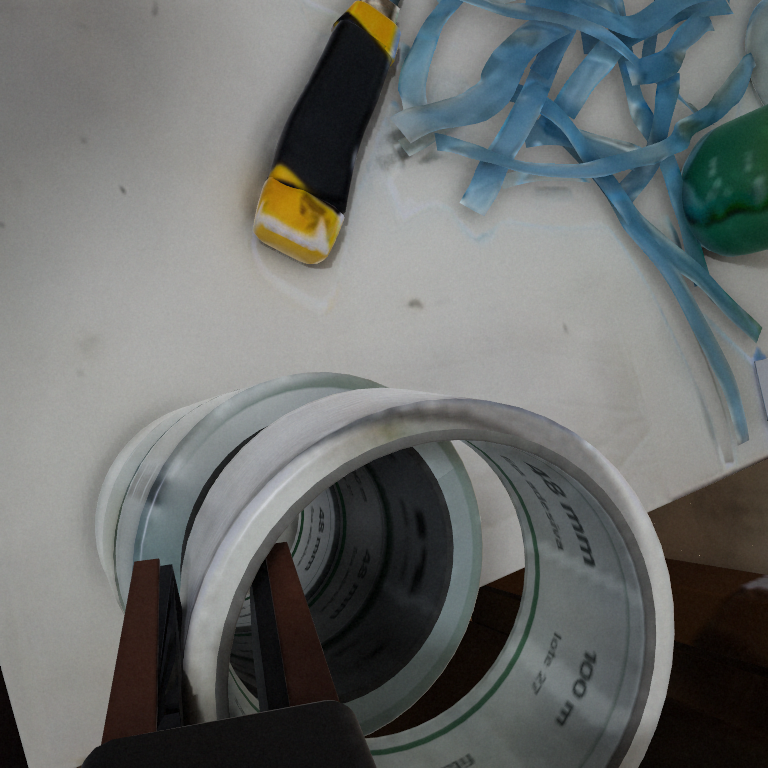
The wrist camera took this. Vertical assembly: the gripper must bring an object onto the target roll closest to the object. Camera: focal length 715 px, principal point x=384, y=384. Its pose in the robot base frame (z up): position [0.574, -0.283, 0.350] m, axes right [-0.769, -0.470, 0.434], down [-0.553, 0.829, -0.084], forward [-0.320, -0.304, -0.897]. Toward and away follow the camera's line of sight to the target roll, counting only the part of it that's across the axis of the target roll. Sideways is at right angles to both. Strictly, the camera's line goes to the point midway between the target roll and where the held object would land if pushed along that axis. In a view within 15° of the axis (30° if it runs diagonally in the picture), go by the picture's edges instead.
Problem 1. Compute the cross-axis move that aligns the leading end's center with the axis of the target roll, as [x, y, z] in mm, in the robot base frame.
[-1.2, -1.1, 0.0]

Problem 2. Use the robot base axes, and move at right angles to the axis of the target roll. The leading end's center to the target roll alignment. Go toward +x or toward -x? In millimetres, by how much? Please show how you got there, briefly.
Move toward the bottom of the picture ≈ -0.8 mm, along [-0.17, 0.99, 0.00]
Move away from the viewer ≈ 1.3 mm, along [-0.99, -0.17, 0.00]
x: -0.8 × -0.17 + 1.3 × -0.99 = -1.2 mm
Final answer: -x, 1.2 mm

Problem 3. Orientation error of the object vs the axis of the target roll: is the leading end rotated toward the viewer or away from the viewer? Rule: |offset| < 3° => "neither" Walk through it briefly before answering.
Leading end at x=378, y=578
30 mm back along its center line: x=420, y=624
If it were straight, that would be at x=443, y=602
The difference has a component of 13.6 px toward the viewer
At about 4.39 px/mm, that's 13.6 / 4.39 = 3.1 mm
Its tail end leans asin(3.1 / 30) = 6° that way, so its leading end points away from the viewer
Final answer: away

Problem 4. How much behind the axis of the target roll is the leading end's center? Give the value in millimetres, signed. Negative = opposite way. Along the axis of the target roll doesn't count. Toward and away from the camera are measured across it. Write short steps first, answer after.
Leading end at x=378, y=578, target roll at x=328, y=556
Gap along the axis ≈ 36.1 mm
Pushed straight on, it lands at x=323, y=557
Its miss has a component of 4.3 px toward the viewer
Scale that way ≈ 3.28 px/mm
Offset = 4.3 / 3.28 = 1.3 mm
Final answer: -1.3

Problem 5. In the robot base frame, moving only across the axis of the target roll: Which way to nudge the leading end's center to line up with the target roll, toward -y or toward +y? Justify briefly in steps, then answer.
Move toward the bottom of the picture ≈ -0.8 mm, along [-0.17, 0.99, 0.00]
Move away from the viewer ≈ 1.3 mm, along [-0.99, -0.17, 0.00]
y: -0.8 × 0.99 + 1.3 × -0.17 = -1.0 mm
Final answer: -y

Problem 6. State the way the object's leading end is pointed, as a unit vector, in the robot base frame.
[-0.07, -0.19, -0.98]

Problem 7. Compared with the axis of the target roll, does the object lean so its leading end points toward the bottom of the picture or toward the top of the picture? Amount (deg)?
up, 10°

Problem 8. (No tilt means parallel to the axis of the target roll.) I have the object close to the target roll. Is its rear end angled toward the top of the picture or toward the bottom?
Bottom
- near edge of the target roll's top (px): x=150, y=490
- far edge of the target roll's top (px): x=475, y=611
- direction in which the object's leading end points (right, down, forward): [-0.28, -0.04, 0.96]
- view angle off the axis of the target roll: 23°
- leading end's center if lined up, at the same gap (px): x=384, y=576
